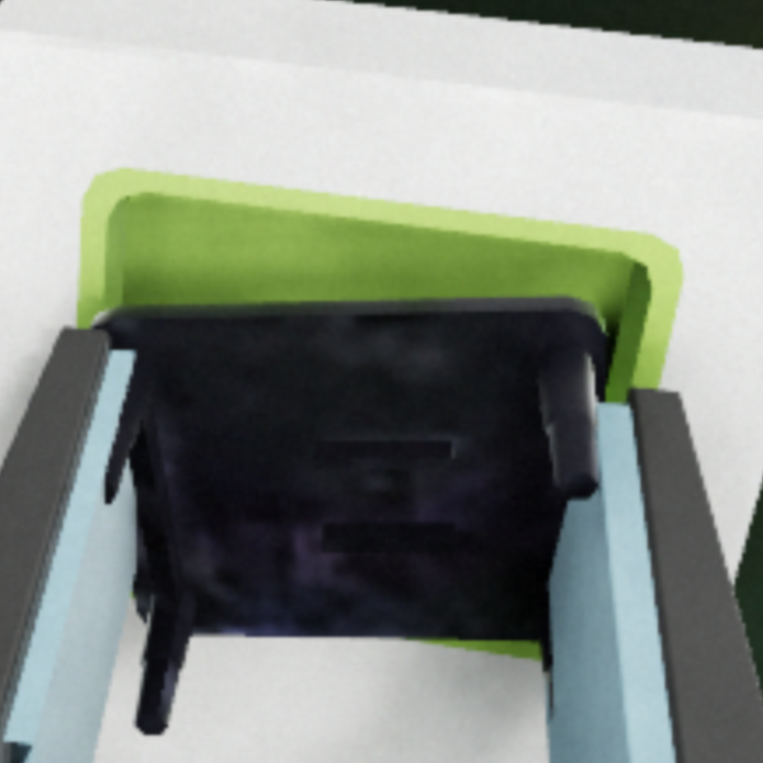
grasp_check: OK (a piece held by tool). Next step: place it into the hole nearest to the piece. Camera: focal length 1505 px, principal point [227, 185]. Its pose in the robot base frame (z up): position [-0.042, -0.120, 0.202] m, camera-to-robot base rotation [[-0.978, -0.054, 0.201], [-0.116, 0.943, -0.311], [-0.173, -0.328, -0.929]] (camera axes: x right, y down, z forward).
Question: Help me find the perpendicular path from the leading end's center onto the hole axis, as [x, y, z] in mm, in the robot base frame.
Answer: [0.5, -0.6, 0.6]
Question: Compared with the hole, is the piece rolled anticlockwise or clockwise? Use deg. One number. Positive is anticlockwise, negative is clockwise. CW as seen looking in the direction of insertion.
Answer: 10
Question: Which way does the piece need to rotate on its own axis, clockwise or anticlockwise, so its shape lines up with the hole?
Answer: Clockwise
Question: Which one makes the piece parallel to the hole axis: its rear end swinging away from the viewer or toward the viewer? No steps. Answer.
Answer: Toward
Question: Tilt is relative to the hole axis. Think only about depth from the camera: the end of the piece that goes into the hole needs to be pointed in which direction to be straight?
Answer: Away from the camera
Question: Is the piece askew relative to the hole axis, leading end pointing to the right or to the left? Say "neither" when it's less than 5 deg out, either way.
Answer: neither
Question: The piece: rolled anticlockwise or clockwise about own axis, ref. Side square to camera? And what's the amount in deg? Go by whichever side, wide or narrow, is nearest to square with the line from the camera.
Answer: Anticlockwise, 7 deg
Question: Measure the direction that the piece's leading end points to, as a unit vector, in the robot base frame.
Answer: [0.09, -0.78, -0.62]
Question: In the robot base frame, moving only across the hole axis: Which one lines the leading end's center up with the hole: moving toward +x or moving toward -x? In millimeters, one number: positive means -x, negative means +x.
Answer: -0.5
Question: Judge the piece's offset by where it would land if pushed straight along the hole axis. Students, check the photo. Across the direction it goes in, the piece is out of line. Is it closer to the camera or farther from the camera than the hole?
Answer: Farther
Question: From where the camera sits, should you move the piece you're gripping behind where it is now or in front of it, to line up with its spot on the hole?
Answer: In front
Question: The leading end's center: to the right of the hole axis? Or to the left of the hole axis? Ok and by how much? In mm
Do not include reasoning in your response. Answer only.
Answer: Right, 0.6 mm
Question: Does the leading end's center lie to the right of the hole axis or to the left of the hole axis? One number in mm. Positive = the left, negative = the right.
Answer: -0.6
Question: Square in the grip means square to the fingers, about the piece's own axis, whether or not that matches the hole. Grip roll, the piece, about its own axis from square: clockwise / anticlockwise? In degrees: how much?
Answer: Anticlockwise, 9 deg
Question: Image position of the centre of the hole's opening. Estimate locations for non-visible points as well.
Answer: [351, 429]
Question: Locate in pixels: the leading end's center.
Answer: [354, 469]
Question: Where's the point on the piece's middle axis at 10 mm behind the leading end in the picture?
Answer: [348, 550]
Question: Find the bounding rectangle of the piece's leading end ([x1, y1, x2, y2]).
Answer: [83, 289, 605, 620]
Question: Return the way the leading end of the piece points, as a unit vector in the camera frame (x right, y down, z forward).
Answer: [0.11, -0.54, 0.84]
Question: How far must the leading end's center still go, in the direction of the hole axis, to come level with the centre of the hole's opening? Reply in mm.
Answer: 5.2 mm
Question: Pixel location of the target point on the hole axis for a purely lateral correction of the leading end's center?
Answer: [348, 461]
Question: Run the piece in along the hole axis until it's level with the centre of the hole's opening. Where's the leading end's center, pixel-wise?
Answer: [357, 437]
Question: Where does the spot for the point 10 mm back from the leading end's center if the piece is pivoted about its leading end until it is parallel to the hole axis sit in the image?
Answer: [347, 537]
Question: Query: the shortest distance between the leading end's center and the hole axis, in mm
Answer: 1.0 mm
